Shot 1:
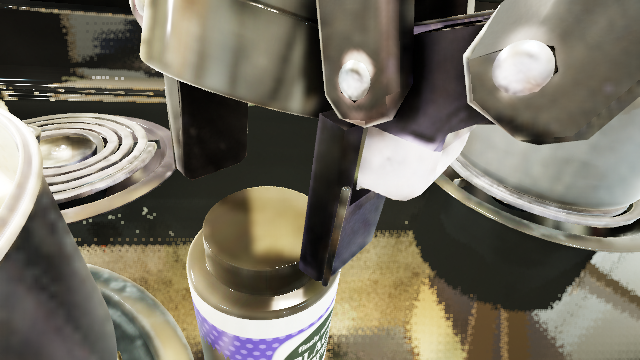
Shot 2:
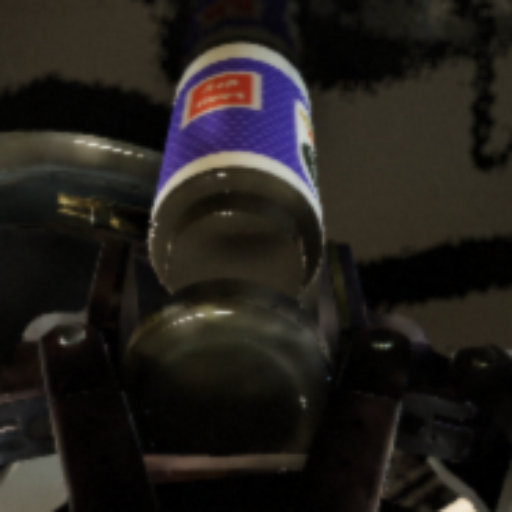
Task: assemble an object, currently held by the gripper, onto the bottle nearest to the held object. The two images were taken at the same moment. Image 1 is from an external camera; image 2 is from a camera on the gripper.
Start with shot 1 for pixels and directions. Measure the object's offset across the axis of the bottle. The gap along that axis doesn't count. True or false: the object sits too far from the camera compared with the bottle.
False
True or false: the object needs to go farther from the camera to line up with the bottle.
True
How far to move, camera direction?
0.8 mm away from the camera.
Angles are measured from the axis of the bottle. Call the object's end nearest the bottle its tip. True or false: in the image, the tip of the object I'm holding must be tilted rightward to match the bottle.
True
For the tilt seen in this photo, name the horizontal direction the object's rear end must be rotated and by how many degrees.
Left, 13°
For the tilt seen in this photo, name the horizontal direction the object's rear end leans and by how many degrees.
Right, 13°
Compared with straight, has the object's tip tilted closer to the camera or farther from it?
Closer to the camera.
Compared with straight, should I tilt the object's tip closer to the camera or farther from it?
Farther from the camera.
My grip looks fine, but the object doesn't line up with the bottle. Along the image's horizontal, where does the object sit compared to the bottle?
To the left of it.
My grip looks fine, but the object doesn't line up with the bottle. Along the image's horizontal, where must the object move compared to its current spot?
To the right of it.
